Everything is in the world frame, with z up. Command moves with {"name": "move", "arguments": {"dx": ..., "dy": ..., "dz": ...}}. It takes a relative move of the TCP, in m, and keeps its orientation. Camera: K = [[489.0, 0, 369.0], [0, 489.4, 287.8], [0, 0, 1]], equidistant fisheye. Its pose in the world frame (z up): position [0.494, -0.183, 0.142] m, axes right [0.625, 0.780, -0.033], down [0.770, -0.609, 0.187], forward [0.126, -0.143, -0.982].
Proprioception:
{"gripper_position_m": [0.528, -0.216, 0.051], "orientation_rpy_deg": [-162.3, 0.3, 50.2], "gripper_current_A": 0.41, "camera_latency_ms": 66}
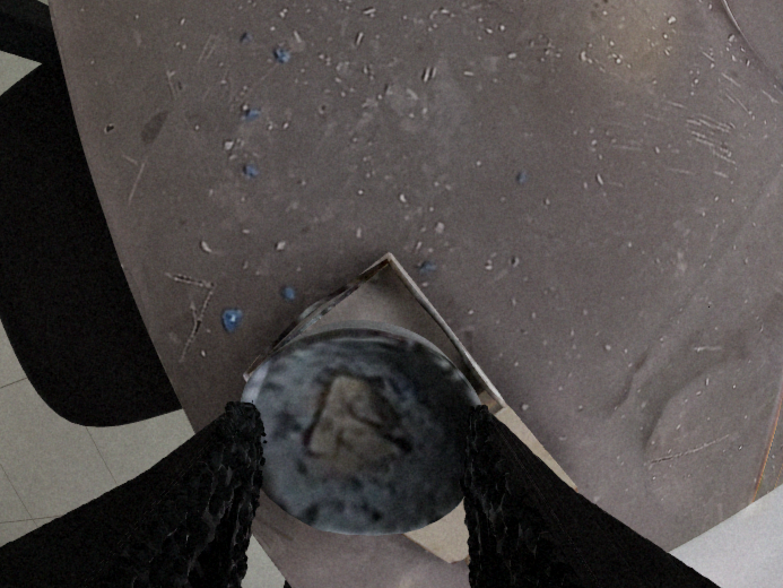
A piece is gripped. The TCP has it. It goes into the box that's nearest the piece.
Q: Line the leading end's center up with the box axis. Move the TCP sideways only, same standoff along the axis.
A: {"name": "move", "arguments": {"dx": 0.004, "dy": 0.000, "dz": 0.000}}
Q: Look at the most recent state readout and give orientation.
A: [-162.3, 0.3, 50.2]
